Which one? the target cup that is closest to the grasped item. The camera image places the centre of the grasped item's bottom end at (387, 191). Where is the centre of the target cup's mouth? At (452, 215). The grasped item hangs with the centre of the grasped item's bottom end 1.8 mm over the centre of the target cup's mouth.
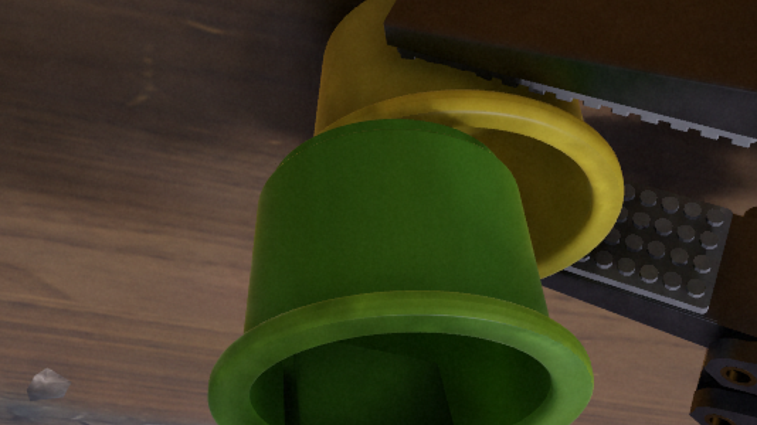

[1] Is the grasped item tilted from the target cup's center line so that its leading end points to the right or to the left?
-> Left
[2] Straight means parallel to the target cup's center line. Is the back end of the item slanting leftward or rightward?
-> It slants rightward.
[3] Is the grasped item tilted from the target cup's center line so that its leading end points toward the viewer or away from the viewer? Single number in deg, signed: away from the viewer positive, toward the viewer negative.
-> 0
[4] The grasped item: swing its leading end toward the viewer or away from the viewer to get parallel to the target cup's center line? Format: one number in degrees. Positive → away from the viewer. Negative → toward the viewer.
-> 0
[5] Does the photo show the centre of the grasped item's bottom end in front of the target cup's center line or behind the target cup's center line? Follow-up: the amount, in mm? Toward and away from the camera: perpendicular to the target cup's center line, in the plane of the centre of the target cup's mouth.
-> 10.1 mm in front
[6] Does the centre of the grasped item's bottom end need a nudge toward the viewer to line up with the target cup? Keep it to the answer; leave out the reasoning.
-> No
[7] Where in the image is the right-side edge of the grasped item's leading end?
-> (505, 183)
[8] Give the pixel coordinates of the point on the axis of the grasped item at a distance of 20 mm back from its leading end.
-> (394, 308)
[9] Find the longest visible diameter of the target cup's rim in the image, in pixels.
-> 279
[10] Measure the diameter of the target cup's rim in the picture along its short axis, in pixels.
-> 154
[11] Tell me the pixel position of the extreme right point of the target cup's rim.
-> (593, 209)
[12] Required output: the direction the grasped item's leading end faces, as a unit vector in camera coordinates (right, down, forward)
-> [-0.03, -0.75, 0.66]
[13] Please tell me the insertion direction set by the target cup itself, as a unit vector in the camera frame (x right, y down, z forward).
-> [0.00, -0.75, 0.66]
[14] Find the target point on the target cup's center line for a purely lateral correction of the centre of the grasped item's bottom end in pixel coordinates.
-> (452, 224)
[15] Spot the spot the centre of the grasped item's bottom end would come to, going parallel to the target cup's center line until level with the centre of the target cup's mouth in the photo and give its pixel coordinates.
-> (387, 182)
